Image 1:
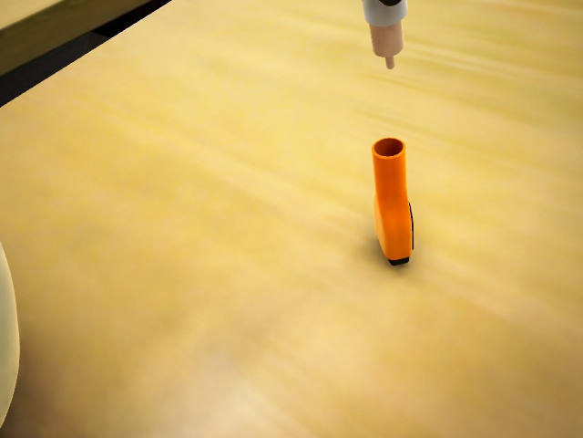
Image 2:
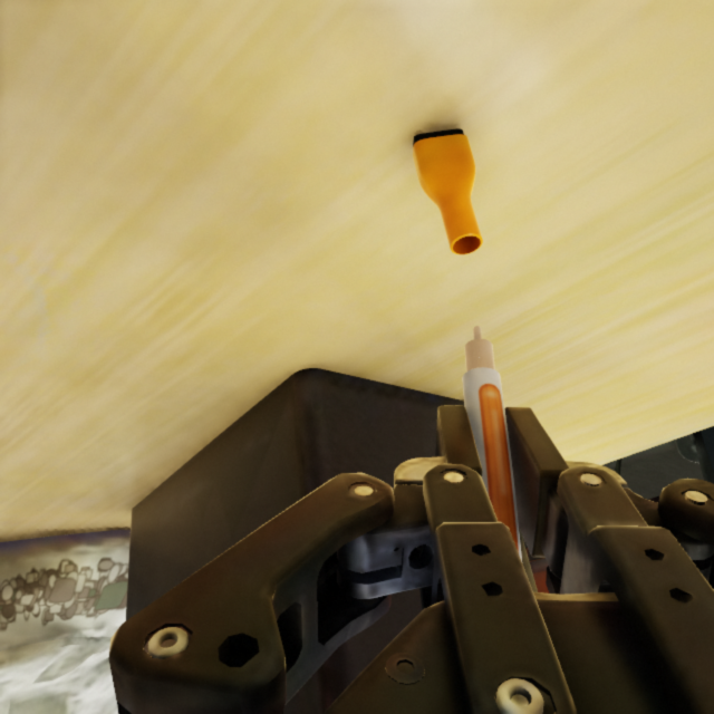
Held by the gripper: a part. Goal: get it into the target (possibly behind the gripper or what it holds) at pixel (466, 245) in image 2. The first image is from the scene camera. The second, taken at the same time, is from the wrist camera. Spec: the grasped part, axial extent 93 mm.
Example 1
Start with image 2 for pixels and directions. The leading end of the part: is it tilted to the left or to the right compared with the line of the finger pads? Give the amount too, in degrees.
Right, 0.6 degrees
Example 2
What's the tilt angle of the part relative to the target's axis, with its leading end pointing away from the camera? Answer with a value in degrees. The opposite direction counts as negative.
8.8
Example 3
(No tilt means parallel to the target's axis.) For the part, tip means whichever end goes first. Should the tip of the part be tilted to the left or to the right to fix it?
The tip should be tilted to the left.
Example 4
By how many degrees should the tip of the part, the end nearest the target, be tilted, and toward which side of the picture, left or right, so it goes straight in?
7.4° to the left
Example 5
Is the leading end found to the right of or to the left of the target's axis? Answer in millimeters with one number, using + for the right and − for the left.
-3
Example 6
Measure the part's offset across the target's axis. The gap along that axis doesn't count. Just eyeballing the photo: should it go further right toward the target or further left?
It should go further right.
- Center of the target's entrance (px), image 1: (388, 147)
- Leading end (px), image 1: (390, 68)
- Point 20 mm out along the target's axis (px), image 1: (385, 91)
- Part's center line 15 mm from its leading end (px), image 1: (384, 21)
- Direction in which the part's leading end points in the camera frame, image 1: [0.25, 0.53, 0.81]
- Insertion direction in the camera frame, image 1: [0.17, 0.68, 0.71]
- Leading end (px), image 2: (476, 326)
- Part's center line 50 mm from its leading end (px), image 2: (491, 486)
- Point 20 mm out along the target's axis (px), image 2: (481, 297)
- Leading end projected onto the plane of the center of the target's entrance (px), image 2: (456, 248)
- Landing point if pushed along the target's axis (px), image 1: (394, 153)
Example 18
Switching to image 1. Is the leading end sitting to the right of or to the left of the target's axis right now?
Right
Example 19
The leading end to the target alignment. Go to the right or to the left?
Left
